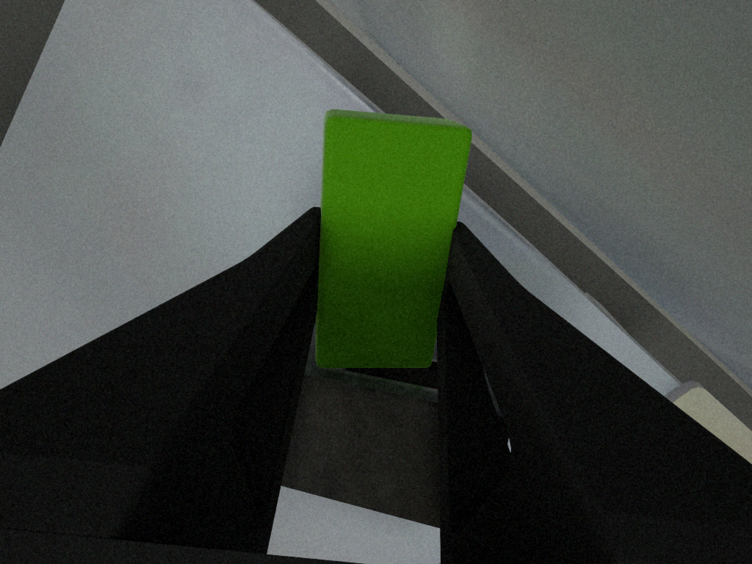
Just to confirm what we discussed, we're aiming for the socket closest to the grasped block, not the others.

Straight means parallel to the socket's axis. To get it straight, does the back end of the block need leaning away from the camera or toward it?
Away from the camera

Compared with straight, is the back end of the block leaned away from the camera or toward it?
Toward the camera

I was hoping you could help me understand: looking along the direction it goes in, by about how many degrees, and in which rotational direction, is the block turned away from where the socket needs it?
22° counterclockwise

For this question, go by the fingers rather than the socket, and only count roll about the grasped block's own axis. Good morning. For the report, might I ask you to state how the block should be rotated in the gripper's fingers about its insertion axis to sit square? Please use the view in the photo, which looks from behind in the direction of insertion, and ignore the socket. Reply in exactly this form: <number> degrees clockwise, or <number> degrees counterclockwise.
9 degrees clockwise

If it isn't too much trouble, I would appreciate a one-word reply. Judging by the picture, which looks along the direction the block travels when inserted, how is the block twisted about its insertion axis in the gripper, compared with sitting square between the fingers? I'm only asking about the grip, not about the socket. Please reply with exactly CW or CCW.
CCW

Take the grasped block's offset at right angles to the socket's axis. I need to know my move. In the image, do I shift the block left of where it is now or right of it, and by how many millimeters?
Right of it, 5.8 mm

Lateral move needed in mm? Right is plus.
5.8 mm

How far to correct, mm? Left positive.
-5.8 mm
